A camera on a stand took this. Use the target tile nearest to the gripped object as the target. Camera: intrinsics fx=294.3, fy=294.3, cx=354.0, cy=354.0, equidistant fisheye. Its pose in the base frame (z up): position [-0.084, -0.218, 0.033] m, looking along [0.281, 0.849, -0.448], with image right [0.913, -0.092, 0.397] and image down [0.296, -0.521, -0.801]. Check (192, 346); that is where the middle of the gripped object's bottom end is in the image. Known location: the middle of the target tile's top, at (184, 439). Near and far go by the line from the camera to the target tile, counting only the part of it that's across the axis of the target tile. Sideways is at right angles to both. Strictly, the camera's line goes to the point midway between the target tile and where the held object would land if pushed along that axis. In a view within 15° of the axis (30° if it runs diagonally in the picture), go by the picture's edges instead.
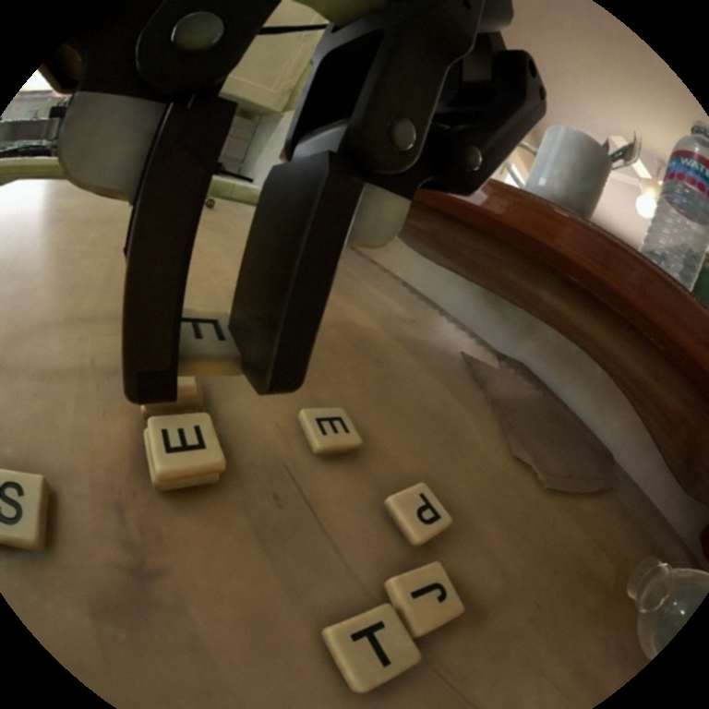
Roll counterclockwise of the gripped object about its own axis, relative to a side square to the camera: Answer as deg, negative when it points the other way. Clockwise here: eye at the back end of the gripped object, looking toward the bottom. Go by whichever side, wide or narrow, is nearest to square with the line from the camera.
14

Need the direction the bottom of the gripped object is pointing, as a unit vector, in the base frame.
[-0.02, -0.03, -1.00]

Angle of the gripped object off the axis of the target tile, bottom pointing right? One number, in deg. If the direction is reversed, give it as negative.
-1

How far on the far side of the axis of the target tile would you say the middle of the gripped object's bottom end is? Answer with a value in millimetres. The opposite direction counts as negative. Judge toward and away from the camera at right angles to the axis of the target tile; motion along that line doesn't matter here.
0.3

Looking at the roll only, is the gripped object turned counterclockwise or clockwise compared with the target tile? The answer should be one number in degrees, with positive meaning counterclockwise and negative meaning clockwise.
0

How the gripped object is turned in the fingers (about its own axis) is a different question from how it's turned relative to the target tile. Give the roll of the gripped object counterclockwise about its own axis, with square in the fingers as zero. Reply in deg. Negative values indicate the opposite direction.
-1

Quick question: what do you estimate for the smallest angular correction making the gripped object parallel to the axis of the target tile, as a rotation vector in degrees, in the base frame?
[1, -1, 0]

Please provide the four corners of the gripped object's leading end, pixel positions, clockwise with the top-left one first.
(146, 320), (224, 325), (247, 376), (149, 377)

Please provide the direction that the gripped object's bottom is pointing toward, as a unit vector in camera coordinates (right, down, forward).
[-0.41, 0.81, 0.42]

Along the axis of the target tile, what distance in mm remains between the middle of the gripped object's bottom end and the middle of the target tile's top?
29.4 mm

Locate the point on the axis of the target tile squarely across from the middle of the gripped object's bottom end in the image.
(191, 347)

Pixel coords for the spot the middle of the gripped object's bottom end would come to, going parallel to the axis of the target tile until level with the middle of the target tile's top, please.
(185, 438)

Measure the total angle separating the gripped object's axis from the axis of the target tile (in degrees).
2
